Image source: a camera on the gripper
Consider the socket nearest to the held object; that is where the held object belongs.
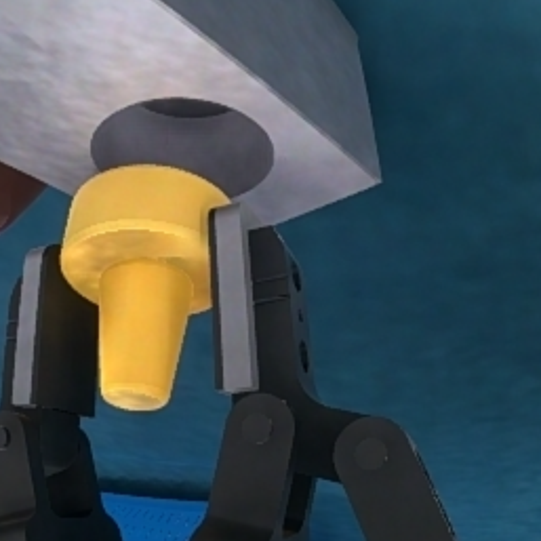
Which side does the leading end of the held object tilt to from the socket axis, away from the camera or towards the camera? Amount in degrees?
8 degrees away
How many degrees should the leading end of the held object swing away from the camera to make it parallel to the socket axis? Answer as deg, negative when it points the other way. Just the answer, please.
-8
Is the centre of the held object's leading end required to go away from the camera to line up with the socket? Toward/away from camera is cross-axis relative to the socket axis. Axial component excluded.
no
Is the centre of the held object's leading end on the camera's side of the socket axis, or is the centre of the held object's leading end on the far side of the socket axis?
far side
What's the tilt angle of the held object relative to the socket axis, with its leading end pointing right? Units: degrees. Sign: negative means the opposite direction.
+1
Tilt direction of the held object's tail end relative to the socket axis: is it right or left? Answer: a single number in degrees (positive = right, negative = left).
-1
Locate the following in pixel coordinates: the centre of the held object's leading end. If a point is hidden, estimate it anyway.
(154, 216)
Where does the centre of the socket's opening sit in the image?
(181, 157)
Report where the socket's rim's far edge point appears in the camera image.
(177, 204)
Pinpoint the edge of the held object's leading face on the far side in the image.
(151, 260)
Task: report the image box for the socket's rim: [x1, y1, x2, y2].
[90, 97, 274, 204]
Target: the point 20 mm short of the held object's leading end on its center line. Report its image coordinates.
(145, 291)
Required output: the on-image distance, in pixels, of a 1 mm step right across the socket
4.6
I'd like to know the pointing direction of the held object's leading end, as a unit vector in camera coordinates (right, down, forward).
[0.06, -0.80, 0.60]
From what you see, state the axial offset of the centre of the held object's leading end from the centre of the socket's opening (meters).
0.0060
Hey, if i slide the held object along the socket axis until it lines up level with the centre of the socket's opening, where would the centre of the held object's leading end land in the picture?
(155, 194)
